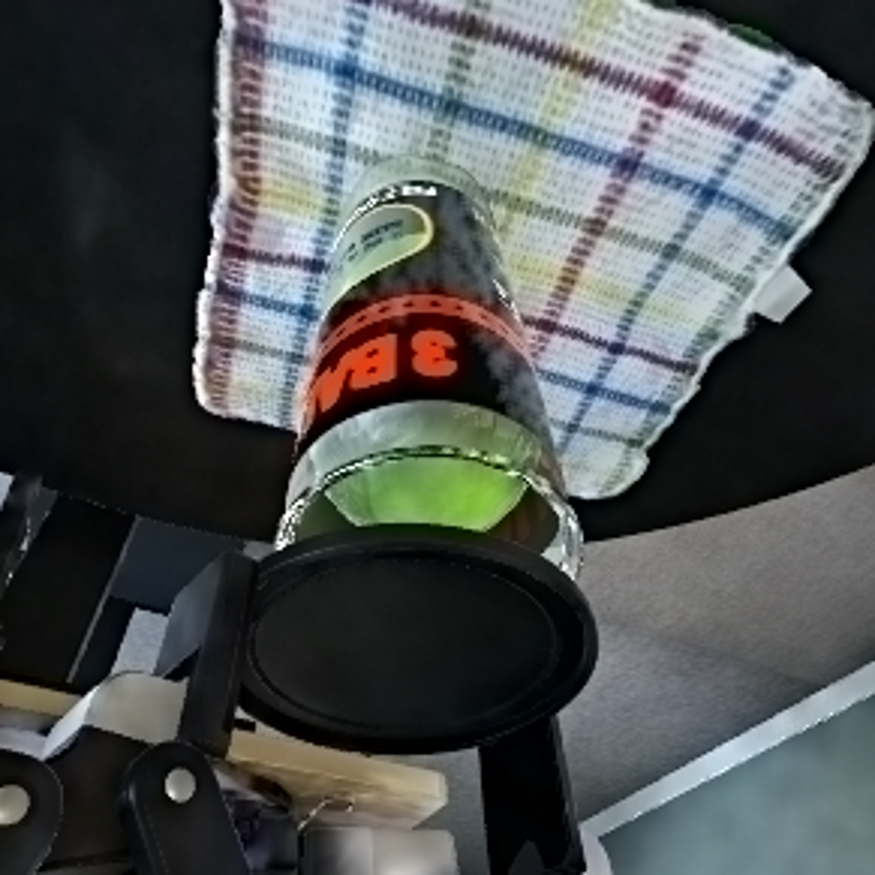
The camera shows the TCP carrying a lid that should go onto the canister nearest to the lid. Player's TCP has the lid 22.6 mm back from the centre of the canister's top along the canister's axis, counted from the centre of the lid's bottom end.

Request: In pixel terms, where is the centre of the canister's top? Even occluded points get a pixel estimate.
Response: [428, 571]
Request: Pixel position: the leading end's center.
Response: [404, 649]
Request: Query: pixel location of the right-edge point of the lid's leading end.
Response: [591, 645]
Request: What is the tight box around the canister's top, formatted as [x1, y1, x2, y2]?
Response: [273, 452, 584, 656]
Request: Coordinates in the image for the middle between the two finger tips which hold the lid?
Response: [394, 616]
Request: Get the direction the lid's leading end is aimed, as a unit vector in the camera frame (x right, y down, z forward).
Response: [-0.02, -0.70, 0.72]
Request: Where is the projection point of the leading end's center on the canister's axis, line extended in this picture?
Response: [431, 651]
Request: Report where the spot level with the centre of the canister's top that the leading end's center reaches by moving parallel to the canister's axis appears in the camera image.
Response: [404, 569]
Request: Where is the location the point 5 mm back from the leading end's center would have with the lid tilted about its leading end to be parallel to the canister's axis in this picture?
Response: [404, 670]
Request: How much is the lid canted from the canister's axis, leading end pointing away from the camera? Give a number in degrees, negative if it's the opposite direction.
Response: 0
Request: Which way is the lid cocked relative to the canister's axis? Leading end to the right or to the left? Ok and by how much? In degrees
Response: 0°
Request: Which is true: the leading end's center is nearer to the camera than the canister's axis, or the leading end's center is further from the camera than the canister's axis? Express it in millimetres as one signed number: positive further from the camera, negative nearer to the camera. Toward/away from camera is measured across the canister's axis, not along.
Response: -0.8
